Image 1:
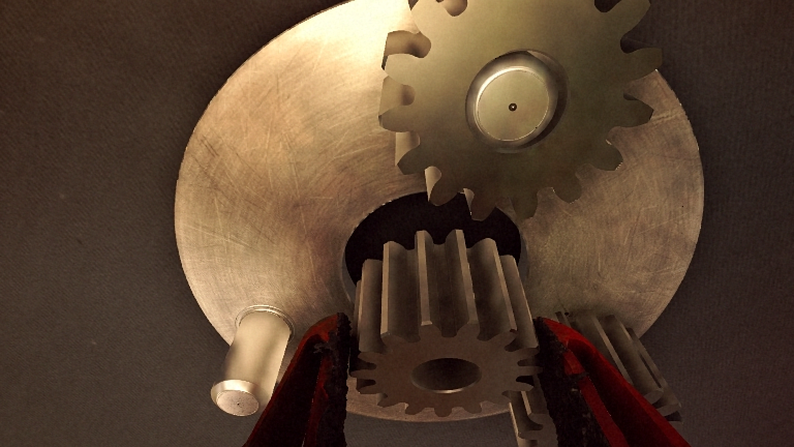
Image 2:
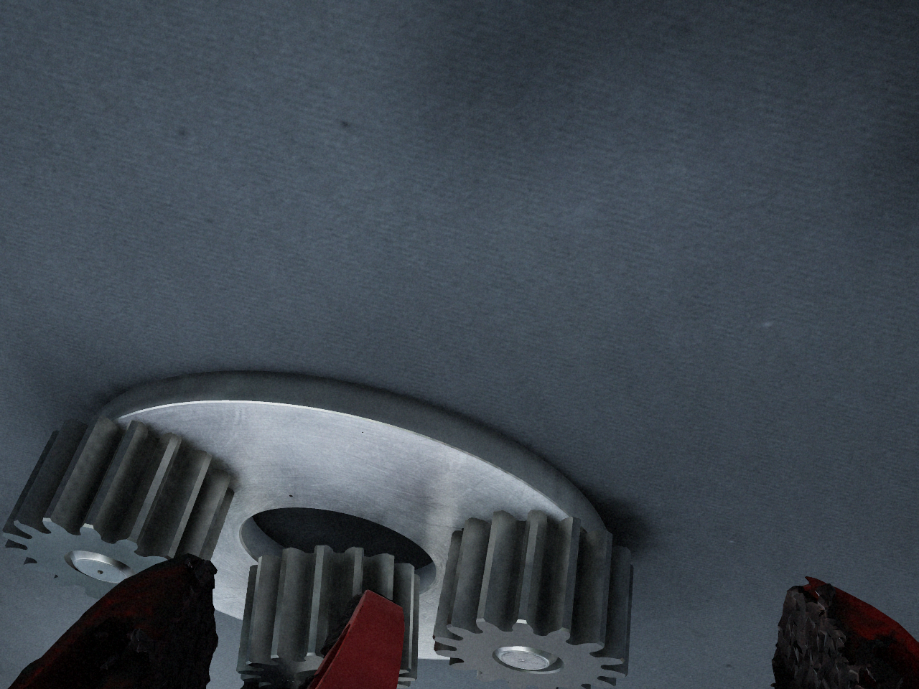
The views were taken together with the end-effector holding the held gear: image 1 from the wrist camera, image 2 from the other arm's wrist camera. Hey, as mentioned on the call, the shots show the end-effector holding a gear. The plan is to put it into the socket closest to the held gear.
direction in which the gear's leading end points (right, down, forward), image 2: [0.00, -0.84, 0.54]
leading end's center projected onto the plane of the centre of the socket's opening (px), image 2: (339, 557)
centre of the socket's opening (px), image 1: (434, 274)
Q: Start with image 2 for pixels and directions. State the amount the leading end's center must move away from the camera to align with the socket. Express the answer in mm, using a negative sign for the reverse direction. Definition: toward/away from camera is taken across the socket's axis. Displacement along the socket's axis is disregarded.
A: 0.4
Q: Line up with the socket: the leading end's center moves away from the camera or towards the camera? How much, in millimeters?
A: away, 0.4 mm
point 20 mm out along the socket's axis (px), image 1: (440, 328)
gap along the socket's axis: 4.6 mm
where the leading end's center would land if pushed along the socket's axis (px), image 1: (436, 275)
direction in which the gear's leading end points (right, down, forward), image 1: [0.00, -0.68, 0.74]
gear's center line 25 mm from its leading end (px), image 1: (445, 375)
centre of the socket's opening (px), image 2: (338, 557)
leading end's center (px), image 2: (335, 574)
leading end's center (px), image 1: (437, 286)
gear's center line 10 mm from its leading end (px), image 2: (332, 613)
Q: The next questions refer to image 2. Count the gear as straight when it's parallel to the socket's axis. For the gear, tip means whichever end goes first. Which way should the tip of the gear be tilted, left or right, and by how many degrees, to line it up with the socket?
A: Right, 10.1 degrees
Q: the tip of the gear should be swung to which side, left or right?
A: right
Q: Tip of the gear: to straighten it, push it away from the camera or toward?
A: Away
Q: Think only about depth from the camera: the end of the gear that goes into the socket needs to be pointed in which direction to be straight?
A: Away from the camera
